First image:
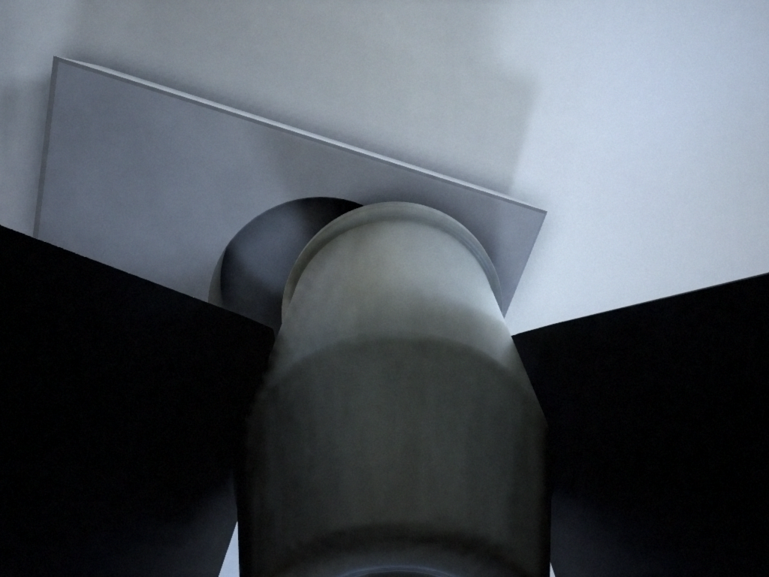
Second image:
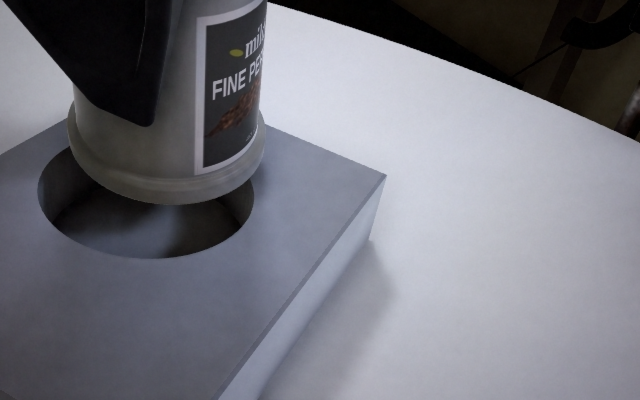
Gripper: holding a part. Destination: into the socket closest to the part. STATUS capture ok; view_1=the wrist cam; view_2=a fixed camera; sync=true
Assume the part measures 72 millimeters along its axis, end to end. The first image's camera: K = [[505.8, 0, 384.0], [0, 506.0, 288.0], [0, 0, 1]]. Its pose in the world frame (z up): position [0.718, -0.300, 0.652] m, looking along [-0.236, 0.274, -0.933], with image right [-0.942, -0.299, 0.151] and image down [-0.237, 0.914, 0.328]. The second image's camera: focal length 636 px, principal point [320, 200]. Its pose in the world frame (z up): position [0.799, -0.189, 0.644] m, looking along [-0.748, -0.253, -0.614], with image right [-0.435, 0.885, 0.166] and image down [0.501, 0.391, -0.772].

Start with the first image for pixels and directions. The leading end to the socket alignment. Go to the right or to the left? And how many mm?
15 mm left

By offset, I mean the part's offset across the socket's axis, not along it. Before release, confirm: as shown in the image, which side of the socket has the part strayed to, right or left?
Right

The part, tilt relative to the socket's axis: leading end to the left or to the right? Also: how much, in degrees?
9 degrees right

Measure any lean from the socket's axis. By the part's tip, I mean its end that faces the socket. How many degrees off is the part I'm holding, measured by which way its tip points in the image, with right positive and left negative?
9°
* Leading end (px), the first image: [391, 309]
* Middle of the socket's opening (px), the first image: [320, 309]
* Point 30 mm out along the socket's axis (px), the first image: [326, 377]
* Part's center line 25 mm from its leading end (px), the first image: [394, 368]
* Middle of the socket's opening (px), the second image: [149, 186]
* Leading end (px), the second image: [169, 138]
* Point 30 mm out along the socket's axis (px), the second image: [150, 70]
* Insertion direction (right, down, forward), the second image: [-0.17, 0.77, 0.61]
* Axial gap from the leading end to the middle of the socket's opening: 4 mm
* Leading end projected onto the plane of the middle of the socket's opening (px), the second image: [169, 151]
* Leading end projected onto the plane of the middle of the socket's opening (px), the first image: [388, 302]
